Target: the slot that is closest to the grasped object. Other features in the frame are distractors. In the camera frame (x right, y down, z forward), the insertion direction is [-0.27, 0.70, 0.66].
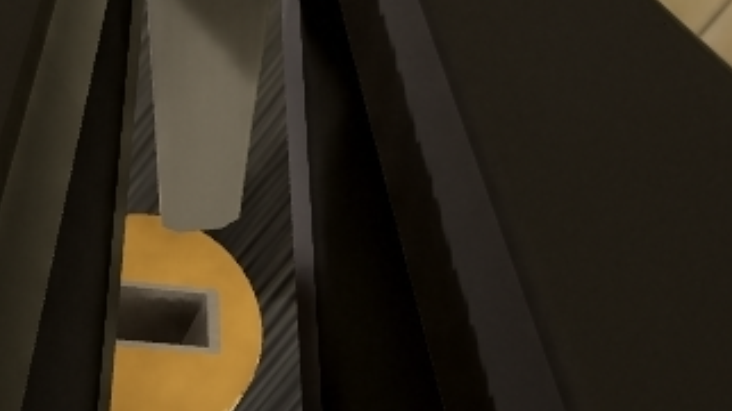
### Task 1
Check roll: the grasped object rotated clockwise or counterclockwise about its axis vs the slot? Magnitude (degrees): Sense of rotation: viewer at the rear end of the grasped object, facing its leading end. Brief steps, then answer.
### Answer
Across its leading end, its midline runs from (161, 227) to (236, 218)
Matched to the slot, that would run from (160, 223) to (237, 222)
So it's rolled about 7° counterclockwise
Answer: 7° counterclockwise

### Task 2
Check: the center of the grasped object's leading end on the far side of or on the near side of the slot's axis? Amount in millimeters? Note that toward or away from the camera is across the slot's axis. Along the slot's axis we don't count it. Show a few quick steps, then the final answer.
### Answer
Leading end at (199, 222), slot at (150, 314)
Gap along the axis ≈ 23.3 mm
Pushed straight in, it lands at (150, 328)
Its miss has a component of 12.3 px to the near side
Scale that way ≈ 7.77 px/mm
Offset = 12.3 / 7.77 = 1.6 mm
Answer: 1.6 mm to the near side

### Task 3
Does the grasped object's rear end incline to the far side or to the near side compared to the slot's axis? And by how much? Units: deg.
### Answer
5° to the near side

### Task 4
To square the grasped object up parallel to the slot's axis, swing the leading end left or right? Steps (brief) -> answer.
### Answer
Leading end at (199, 222)
20 mm back along its center line: (203, 97)
If it were straight, that would be at (254, 101)
The difference has a component of 48.0 px left
At about 11.29 px/mm, that's 48.0 / 11.29 = 4.3 mm
Its rear end leans asin(4.3 / 20) = 12° that way, so its leading end points right
Answer: left

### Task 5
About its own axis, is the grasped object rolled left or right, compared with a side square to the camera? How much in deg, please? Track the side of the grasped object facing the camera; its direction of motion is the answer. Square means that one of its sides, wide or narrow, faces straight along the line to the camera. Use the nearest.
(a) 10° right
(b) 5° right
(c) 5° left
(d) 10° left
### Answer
a

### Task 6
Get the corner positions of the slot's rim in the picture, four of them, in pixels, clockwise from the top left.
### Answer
(93, 282), (207, 294), (208, 347), (89, 337)

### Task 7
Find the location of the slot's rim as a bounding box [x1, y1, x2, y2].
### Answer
[89, 282, 208, 347]

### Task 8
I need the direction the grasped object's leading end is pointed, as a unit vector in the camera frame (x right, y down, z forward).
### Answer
[-0.05, 0.72, 0.69]

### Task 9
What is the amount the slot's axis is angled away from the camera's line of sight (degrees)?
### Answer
30
